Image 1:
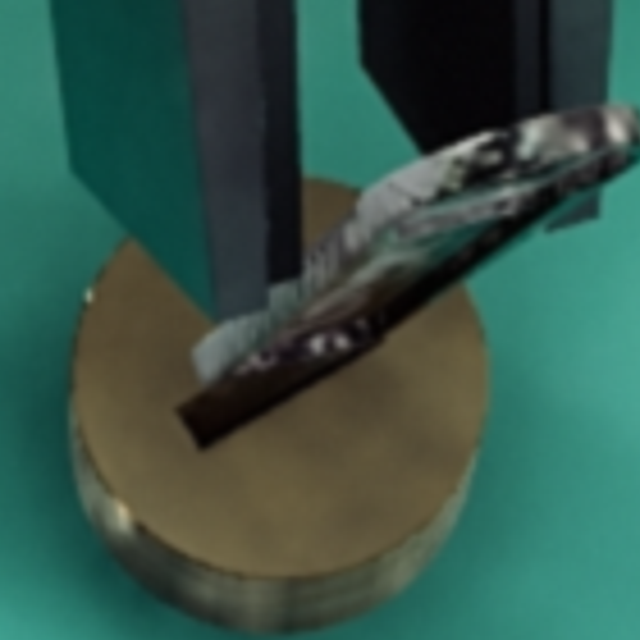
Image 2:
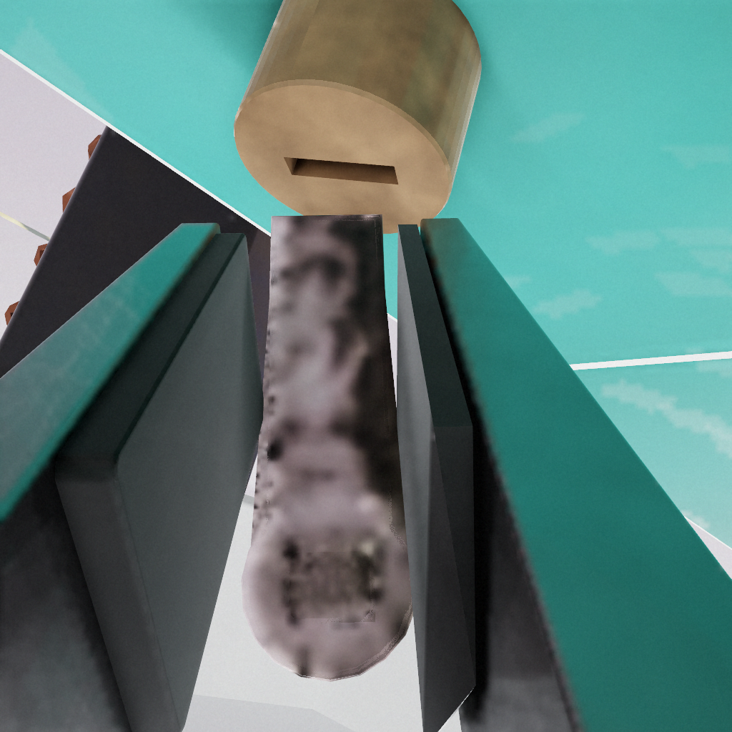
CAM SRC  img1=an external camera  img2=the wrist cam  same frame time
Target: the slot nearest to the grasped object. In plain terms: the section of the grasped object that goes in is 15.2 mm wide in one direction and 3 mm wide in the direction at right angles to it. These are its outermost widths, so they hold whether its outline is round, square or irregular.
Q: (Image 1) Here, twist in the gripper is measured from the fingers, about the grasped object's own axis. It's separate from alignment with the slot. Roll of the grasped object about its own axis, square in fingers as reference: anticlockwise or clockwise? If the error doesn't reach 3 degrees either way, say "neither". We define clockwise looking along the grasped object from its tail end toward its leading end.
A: neither
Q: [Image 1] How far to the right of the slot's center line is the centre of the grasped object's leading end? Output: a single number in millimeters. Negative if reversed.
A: 0.3
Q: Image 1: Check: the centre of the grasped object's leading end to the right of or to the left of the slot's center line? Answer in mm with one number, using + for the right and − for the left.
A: 0.3
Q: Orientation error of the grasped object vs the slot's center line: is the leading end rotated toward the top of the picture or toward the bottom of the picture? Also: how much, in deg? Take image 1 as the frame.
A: down, 1 degree
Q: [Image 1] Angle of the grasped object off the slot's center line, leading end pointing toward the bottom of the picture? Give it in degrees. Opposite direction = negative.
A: 1
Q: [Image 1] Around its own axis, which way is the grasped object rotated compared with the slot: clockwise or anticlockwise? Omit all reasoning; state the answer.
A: clockwise
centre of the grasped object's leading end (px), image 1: [287, 344]
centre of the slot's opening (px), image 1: [280, 375]
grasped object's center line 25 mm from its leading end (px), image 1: [400, 256]
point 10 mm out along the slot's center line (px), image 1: [284, 343]
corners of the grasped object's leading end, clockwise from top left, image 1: [190, 349], [371, 300], [384, 339], [203, 388]
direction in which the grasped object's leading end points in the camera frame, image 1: [-0.32, 0.18, 0.93]
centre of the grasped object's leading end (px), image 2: [327, 219]
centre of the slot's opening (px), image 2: [340, 170]
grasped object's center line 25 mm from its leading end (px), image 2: [328, 403]
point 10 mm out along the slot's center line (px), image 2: [320, 231]
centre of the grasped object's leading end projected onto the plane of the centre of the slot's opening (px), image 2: [343, 170]
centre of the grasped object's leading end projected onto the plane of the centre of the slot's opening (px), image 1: [284, 369]
